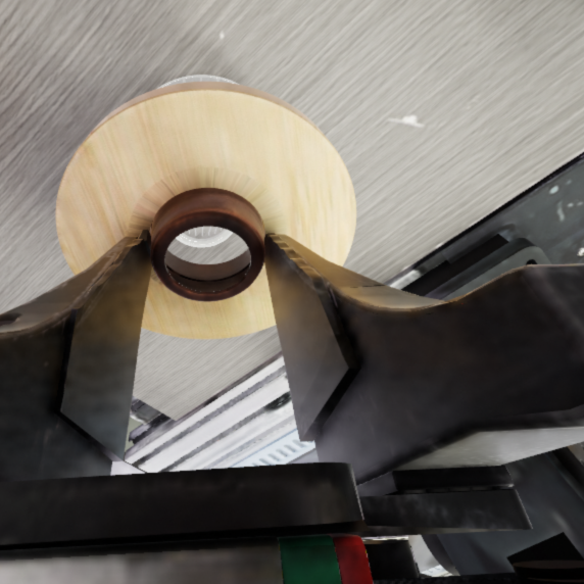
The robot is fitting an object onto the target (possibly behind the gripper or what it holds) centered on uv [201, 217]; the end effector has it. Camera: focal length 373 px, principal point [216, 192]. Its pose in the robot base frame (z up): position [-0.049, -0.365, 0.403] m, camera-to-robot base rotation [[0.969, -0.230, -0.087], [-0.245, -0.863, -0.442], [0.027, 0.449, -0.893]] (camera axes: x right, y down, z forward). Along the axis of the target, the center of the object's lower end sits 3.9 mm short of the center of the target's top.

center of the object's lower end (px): [207, 221]
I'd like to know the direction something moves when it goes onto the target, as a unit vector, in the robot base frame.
[0.00, 0.00, -1.00]
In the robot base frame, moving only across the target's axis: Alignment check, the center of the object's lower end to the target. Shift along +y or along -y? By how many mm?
+y, 1 mm
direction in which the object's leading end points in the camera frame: [-0.03, -0.48, 0.88]
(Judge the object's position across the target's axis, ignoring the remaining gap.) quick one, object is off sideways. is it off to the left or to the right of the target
to the right
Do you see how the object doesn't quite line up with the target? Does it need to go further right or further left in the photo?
It needs to go further left.
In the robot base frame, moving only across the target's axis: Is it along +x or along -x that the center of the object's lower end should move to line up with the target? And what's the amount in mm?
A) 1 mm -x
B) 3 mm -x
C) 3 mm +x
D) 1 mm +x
B
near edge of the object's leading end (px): [208, 80]
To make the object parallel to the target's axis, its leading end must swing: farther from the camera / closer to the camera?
farther
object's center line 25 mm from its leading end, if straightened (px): [208, 256]
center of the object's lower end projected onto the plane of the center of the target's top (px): [207, 217]
